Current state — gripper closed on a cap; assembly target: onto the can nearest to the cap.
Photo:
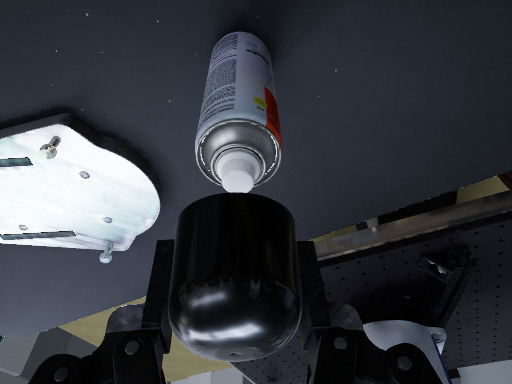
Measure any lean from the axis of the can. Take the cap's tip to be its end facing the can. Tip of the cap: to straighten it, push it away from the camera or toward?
Away
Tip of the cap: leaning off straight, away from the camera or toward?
Toward
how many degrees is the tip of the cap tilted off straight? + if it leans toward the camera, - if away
+8°
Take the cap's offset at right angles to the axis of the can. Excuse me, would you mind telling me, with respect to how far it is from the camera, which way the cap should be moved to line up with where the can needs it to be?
Farther from the camera
